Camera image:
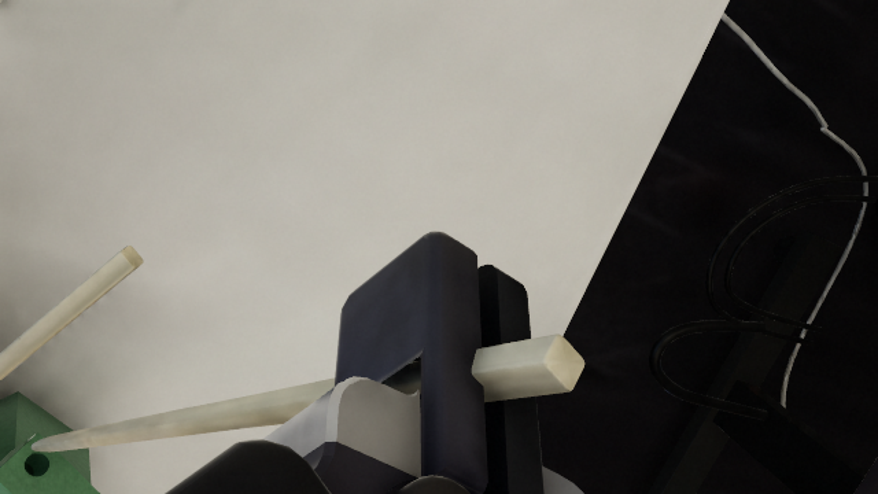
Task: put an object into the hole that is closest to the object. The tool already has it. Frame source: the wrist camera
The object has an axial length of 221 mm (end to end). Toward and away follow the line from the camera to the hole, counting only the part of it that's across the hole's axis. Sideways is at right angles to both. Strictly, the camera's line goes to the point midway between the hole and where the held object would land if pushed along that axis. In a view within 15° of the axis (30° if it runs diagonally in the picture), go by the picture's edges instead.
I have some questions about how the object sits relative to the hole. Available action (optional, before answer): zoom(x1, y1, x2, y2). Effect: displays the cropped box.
zoom(0, 354, 140, 494)
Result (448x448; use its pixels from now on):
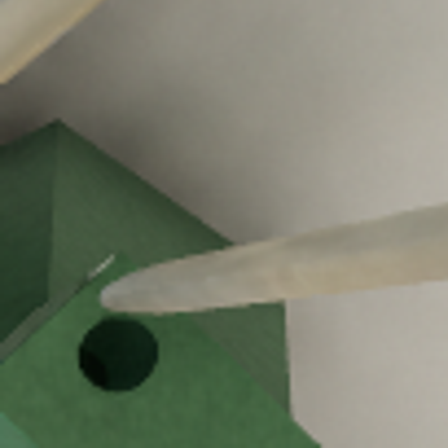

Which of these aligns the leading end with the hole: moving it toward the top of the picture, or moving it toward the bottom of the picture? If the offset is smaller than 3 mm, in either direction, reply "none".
Down

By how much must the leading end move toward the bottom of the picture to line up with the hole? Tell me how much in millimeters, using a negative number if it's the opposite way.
+4.9

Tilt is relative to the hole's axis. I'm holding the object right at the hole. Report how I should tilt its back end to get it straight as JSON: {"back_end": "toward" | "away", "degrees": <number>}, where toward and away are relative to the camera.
{"back_end": "away", "degrees": 3}

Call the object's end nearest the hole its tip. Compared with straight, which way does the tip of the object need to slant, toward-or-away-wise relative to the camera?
Toward the camera

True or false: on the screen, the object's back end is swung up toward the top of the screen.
False
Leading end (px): (111, 296)
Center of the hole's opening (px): (118, 354)
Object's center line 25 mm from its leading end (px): (187, 284)
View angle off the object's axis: 14 degrees
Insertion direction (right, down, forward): [-0.59, 0.33, 0.74]
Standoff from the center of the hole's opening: 0.2 mm
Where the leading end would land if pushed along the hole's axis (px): (110, 297)
